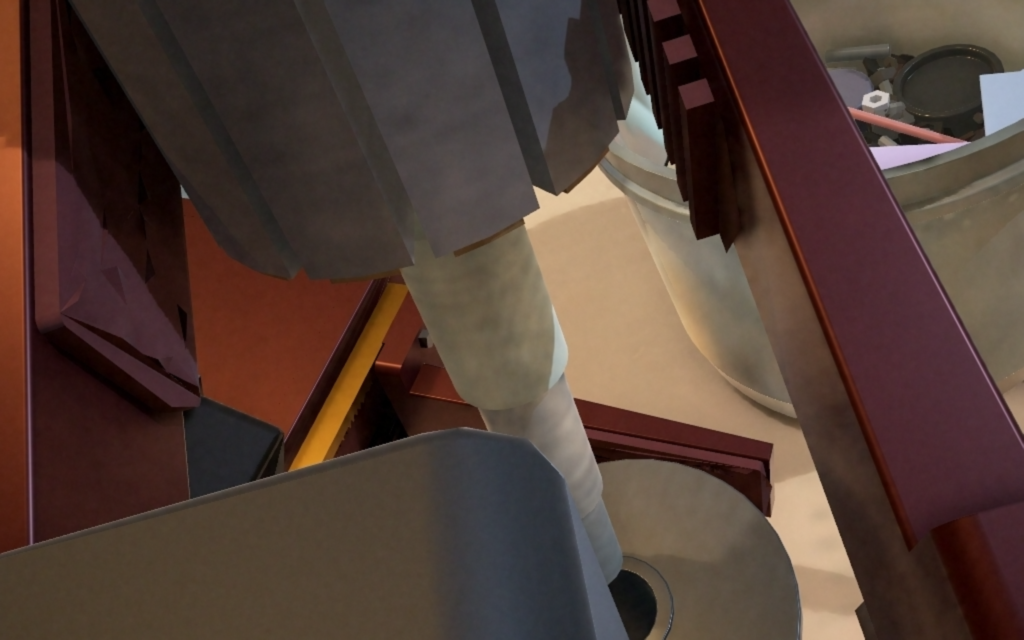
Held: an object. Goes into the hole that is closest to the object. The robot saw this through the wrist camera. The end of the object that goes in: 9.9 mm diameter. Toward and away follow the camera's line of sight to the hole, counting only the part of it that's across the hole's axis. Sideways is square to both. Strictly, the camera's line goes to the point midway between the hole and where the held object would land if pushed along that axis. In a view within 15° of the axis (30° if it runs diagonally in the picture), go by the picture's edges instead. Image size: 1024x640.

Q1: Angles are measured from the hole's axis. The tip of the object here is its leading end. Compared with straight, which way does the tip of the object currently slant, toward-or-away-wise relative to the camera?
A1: Toward the camera
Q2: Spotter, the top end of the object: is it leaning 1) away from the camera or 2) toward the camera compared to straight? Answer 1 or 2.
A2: 1
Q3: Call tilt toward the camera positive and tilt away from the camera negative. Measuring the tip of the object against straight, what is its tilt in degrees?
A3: +3°
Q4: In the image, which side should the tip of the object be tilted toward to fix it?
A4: Right
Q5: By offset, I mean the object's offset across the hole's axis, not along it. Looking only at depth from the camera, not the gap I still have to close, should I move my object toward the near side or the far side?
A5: Toward the near side.
